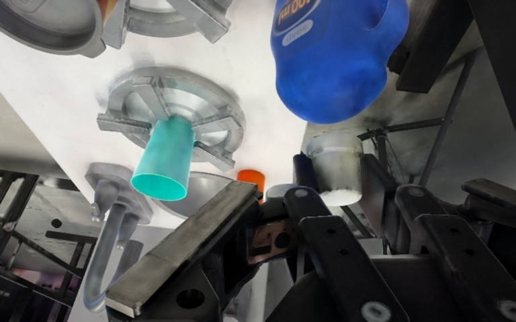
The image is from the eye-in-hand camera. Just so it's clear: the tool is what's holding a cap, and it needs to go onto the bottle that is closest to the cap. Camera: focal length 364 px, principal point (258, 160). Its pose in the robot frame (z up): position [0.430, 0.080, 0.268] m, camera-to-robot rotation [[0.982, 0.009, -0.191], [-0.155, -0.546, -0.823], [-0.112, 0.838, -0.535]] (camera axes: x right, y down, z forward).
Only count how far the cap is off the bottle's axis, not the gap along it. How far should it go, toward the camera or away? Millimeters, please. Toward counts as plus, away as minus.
+5 mm
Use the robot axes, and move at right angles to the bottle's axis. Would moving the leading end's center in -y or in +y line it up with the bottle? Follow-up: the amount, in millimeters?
+y, 5 mm
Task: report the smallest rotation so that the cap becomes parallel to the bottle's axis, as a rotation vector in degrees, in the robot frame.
[-6, -5, 0]
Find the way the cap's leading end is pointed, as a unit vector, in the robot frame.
[-0.09, 0.11, -0.99]
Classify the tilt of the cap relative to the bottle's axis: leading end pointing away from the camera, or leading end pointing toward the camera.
toward
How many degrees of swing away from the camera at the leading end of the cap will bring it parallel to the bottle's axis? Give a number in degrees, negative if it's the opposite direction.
+6
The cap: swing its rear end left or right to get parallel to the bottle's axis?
left
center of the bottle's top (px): (333, 112)
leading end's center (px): (333, 147)
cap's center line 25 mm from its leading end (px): (338, 199)
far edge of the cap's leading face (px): (333, 159)
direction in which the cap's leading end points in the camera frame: [0.01, -0.89, 0.45]
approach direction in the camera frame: [0.11, -0.84, 0.53]
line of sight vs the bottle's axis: 50 degrees
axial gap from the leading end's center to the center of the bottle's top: 16 mm
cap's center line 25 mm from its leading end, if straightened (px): (333, 196)
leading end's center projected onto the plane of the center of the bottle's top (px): (333, 119)
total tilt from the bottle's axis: 8 degrees
